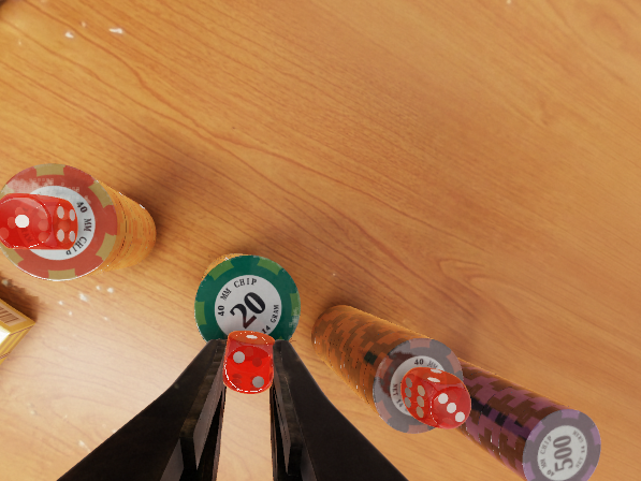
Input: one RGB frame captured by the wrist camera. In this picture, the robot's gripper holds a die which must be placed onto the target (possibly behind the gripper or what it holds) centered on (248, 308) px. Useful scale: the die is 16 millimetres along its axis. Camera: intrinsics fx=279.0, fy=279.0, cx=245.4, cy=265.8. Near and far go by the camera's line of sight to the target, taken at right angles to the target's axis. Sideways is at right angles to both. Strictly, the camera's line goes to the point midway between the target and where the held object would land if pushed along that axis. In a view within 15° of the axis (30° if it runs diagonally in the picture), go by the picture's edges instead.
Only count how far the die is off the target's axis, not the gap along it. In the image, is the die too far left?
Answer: Yes

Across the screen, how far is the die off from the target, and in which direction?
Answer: 6.2 mm to the left

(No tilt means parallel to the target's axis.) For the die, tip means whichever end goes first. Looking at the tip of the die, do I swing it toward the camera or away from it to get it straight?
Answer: Toward

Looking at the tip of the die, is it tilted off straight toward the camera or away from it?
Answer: Away

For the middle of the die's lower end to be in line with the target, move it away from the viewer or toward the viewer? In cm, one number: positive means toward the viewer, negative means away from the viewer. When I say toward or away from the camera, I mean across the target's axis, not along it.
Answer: 1.40

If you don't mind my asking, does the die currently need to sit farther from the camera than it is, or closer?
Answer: closer
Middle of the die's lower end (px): (248, 351)
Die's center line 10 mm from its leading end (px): (248, 362)
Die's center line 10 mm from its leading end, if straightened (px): (252, 362)
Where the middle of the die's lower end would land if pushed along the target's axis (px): (248, 349)
